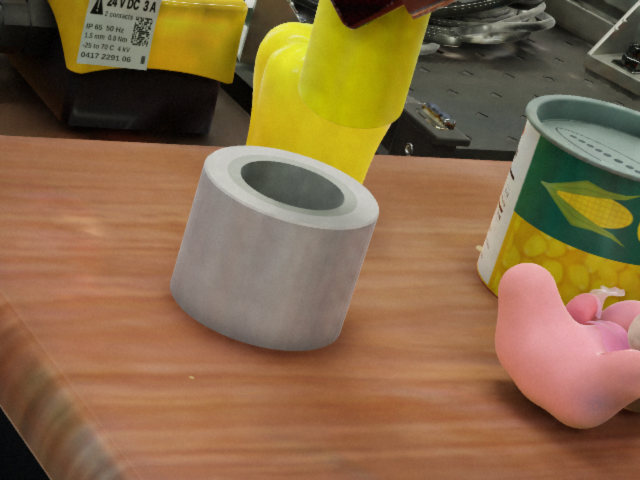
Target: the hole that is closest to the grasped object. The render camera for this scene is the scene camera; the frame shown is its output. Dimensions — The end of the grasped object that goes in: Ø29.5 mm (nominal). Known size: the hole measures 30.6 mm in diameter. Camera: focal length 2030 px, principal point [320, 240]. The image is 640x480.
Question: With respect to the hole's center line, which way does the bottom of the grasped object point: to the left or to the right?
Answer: right

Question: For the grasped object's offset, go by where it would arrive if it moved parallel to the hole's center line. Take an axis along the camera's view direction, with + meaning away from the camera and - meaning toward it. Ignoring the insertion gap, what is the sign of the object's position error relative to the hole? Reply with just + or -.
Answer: -

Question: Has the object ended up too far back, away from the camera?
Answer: No

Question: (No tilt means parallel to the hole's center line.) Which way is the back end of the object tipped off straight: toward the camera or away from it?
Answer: The back end is tipped toward the camera.

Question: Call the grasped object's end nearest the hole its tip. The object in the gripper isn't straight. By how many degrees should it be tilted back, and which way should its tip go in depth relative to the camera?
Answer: 15°, tip toward the camera
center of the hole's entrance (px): [292, 185]
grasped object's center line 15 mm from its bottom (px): [362, 51]
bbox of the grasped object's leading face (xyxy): [298, 65, 402, 129]
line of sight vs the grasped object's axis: 56°
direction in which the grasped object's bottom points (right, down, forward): [-0.20, 0.76, 0.62]
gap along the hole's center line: 33 mm
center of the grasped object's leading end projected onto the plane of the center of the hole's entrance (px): [317, 202]
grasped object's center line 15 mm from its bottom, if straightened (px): [366, 46]
